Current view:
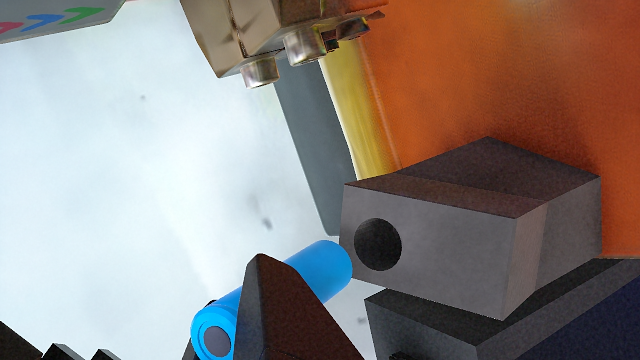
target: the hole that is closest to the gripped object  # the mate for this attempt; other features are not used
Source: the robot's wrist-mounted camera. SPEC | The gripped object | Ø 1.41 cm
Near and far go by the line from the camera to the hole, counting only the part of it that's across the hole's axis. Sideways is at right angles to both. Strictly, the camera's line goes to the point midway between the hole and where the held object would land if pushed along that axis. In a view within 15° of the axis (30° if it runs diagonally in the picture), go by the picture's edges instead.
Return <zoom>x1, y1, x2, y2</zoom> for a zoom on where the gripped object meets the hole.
<zoom>260, 170, 440, 350</zoom>
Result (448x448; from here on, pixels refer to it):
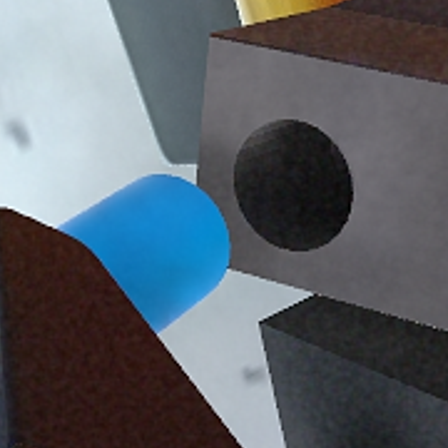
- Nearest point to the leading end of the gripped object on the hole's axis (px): [177, 232]
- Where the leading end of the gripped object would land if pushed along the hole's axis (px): [287, 188]
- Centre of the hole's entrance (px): [292, 185]
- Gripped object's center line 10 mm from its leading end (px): [127, 266]
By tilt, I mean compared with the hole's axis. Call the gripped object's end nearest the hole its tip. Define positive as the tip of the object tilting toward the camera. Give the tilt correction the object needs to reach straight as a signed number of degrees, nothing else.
2
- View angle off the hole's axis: 30°
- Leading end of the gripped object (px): [172, 236]
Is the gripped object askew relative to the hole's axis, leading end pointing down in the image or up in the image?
Up
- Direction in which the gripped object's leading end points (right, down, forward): [0.46, -0.20, 0.87]
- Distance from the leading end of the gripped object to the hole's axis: 0.8 mm
